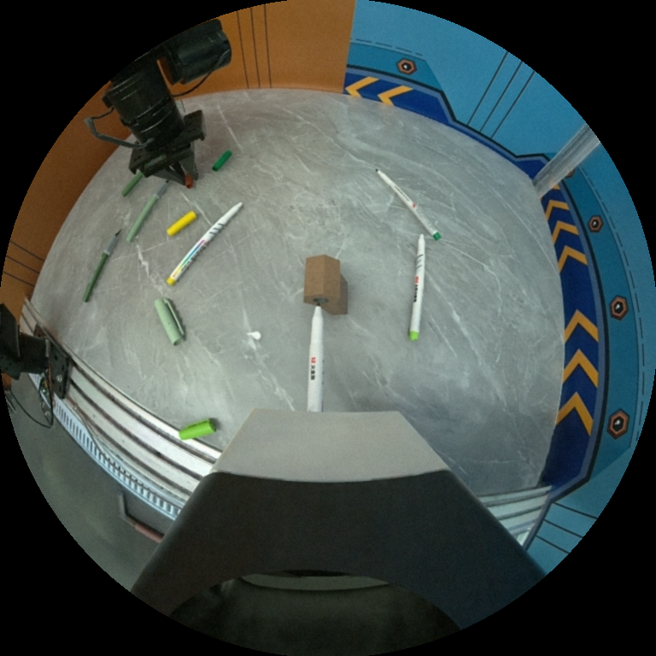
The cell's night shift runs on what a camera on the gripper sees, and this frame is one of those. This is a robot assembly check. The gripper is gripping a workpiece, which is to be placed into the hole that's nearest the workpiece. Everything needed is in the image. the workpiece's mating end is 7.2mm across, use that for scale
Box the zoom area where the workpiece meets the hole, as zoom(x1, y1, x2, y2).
zoom(280, 260, 380, 360)
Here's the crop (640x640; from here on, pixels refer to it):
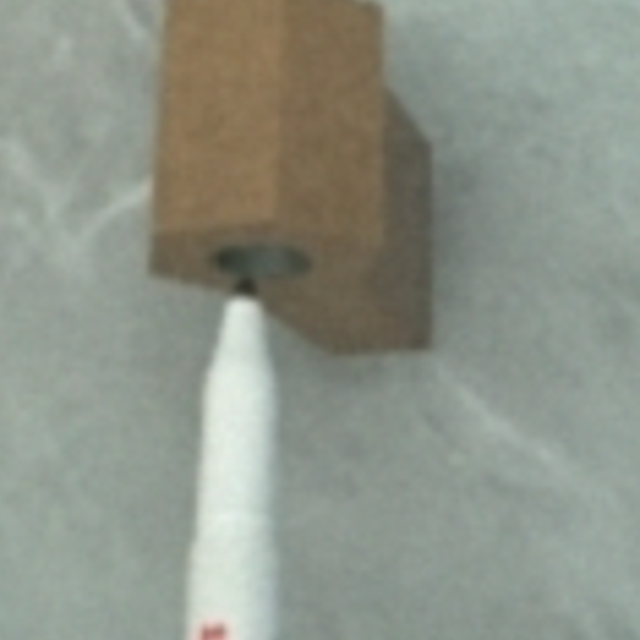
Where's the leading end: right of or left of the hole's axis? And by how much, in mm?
left, 2 mm
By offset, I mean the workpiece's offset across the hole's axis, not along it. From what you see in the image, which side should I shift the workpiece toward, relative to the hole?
The right
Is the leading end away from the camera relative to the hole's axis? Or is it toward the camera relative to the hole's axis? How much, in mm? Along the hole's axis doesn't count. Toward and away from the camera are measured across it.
toward, 8 mm
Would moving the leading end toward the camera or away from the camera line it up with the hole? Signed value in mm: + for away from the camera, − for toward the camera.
8
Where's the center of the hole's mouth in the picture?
(260, 261)
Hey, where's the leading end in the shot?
(245, 276)
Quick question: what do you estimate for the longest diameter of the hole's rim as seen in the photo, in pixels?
92 px
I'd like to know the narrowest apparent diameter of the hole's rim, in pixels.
29 px
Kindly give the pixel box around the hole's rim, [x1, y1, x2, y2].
[214, 246, 306, 275]
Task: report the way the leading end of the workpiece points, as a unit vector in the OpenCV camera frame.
[0.02, -0.92, 0.38]
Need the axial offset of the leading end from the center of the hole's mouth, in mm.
5 mm
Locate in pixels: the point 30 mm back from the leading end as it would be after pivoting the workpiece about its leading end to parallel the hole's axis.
(236, 533)
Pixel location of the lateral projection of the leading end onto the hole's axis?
(259, 298)
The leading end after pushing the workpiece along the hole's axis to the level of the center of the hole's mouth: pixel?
(246, 238)
